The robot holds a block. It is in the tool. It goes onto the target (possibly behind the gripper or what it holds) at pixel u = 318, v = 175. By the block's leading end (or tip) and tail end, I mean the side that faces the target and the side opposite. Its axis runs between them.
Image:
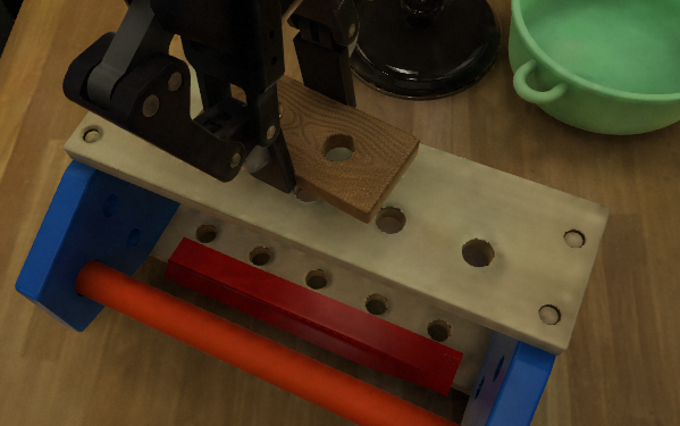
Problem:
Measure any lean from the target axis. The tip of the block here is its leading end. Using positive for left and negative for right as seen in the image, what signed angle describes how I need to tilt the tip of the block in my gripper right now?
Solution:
3°

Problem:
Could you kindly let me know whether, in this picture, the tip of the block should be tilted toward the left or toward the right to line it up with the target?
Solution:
The tip should be tilted toward the left.
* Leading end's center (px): (305, 142)
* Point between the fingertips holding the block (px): (304, 143)
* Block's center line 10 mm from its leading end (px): (302, 129)

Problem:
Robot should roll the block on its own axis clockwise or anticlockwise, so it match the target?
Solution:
anticlockwise
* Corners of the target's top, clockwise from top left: (134, 45), (613, 206), (568, 351), (60, 147)

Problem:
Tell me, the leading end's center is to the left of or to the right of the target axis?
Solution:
Left

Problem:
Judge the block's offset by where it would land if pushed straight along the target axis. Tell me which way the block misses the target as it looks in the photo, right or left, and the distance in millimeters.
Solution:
Left, 4.9 millimeters
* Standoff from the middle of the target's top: 23.1 mm

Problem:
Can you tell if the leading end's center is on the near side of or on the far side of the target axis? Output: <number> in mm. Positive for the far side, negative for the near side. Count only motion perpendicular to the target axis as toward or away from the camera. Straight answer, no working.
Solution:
2.3

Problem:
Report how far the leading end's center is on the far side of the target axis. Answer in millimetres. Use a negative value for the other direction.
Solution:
2.3
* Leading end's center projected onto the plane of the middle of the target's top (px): (307, 171)
